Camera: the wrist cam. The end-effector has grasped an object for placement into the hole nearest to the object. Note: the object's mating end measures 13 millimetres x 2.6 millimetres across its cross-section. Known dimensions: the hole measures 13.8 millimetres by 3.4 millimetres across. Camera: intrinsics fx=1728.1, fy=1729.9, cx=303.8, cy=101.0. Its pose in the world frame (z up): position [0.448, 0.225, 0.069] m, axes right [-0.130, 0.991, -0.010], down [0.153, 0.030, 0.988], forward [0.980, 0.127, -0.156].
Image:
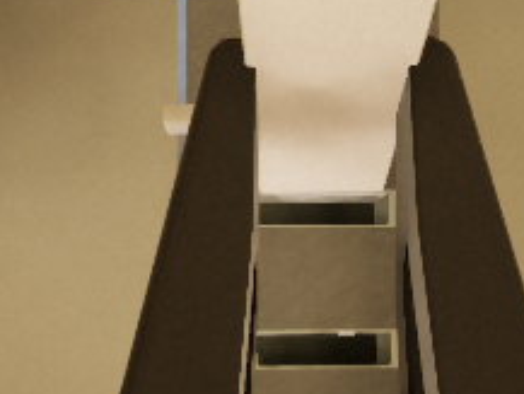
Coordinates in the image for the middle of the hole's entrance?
[322, 208]
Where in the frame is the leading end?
[320, 180]
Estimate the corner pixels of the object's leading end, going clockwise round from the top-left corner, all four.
[258, 168], [383, 167], [383, 191], [258, 193]
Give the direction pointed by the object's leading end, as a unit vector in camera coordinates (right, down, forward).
[0.00, 0.24, 0.97]
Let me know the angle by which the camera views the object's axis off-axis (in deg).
11°
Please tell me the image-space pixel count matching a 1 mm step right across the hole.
9.6
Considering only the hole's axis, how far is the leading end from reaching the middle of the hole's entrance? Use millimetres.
Can't tell exactly from nearly end-on: about 0 to 12 mm. A side view would settle it.
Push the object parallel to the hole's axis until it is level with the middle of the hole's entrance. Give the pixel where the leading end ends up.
[319, 181]
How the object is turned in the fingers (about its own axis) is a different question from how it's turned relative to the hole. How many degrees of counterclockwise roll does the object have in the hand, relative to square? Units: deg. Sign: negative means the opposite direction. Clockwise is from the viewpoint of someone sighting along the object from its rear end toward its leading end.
+1
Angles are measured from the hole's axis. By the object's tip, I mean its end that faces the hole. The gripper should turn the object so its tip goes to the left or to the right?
So the tip goes to the left.
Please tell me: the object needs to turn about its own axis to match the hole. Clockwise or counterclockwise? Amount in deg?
0°
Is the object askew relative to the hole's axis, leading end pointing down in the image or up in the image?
down
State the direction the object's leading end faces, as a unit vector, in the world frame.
[0.99, 0.13, 0.08]
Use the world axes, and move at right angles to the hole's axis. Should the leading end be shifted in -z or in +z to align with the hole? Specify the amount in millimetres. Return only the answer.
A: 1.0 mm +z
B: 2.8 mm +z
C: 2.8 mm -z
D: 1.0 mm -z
B
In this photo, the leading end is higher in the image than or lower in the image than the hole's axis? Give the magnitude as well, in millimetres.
higher, 2.8 mm
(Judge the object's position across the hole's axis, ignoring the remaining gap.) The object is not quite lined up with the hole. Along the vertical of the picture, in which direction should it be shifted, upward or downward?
Downward
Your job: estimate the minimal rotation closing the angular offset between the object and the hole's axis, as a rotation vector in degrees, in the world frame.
[0, 5, -6]
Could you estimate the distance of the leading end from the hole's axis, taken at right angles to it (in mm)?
2.8 mm
